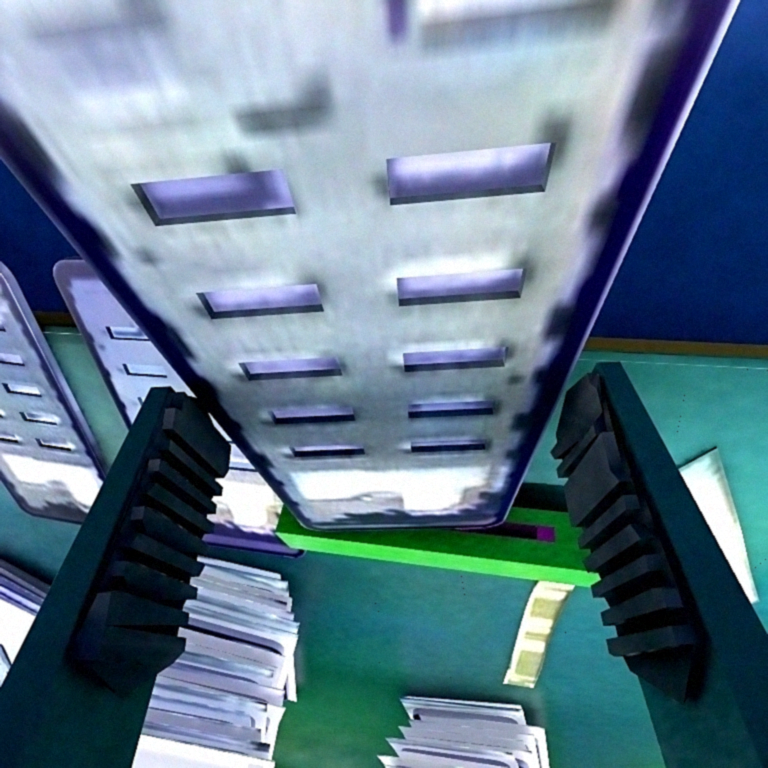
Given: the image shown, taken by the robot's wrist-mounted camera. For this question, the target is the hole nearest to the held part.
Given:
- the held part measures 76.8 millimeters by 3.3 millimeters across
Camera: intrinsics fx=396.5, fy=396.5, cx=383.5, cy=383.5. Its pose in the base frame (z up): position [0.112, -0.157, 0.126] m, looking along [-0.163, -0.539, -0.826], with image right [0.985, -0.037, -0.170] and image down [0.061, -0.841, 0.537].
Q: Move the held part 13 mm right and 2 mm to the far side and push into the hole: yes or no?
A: No. Twist the held part 8° clockwise, as seen from its tail end. Then make that move, and guide it straight in.
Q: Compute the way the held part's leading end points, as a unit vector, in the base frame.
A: [0.00, -0.94, -0.35]
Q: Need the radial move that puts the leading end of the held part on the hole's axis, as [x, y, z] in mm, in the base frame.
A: [12.3, 1.4, -3.6]
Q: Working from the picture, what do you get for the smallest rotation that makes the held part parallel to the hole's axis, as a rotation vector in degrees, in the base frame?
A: [0, 0, 0]
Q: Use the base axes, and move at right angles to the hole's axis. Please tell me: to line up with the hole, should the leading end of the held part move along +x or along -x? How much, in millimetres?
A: 12 mm +x
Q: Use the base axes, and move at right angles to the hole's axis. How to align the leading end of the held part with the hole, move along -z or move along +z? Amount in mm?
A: 4 mm -z
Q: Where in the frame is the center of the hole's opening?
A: (434, 521)
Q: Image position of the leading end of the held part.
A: (402, 525)
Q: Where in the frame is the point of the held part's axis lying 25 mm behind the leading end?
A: (398, 502)
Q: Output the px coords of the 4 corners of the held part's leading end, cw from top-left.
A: (319, 523), (487, 519), (489, 528), (318, 532)
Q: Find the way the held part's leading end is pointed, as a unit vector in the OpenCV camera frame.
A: [0.09, 0.60, 0.79]
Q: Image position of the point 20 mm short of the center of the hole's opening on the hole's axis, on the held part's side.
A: (434, 503)
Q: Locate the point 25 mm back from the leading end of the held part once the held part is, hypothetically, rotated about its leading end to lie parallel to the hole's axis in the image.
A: (398, 503)
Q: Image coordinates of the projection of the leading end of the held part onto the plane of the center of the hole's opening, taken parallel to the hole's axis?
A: (402, 527)
